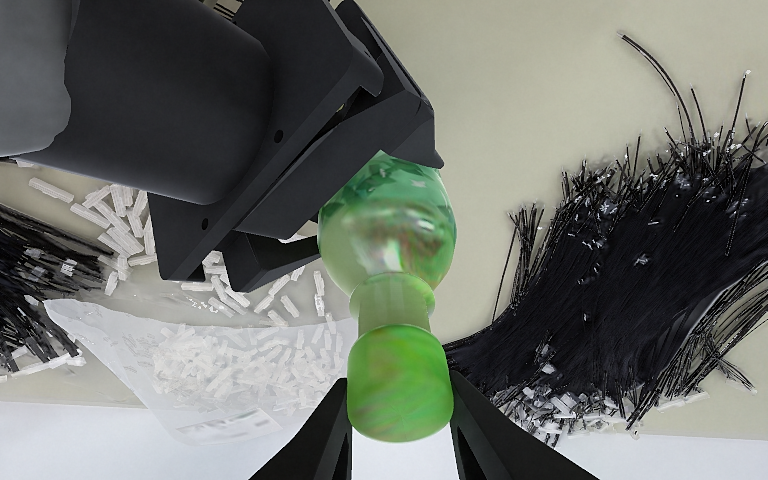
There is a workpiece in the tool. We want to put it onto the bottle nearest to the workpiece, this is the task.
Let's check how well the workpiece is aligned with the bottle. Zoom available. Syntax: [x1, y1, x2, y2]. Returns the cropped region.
[280, 280, 460, 460]
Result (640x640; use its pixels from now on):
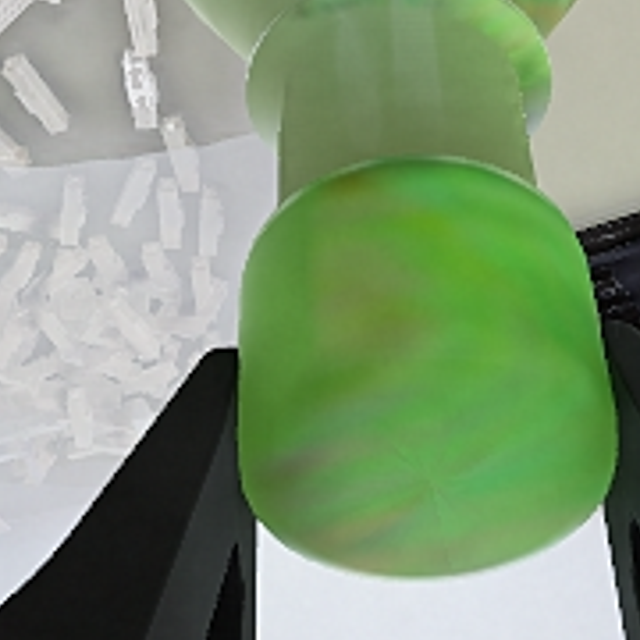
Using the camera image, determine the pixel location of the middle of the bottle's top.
(409,231)
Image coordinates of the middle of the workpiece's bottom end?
(413,279)
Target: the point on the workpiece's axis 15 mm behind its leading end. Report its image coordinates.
(425,430)
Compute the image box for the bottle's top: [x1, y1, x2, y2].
[276, 141, 541, 311]
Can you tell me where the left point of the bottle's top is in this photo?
(276,239)
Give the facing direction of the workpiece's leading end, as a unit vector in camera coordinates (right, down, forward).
[-0.04, -0.51, 0.86]
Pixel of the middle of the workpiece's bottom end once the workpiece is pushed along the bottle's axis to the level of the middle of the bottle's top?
(410,226)
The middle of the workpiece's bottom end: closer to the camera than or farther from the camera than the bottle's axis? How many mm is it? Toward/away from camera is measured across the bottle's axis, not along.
closer, 0.7 mm
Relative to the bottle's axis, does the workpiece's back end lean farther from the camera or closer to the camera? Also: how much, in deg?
closer, 6°
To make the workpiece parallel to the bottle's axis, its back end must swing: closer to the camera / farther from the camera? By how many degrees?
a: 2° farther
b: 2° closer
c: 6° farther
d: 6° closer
c
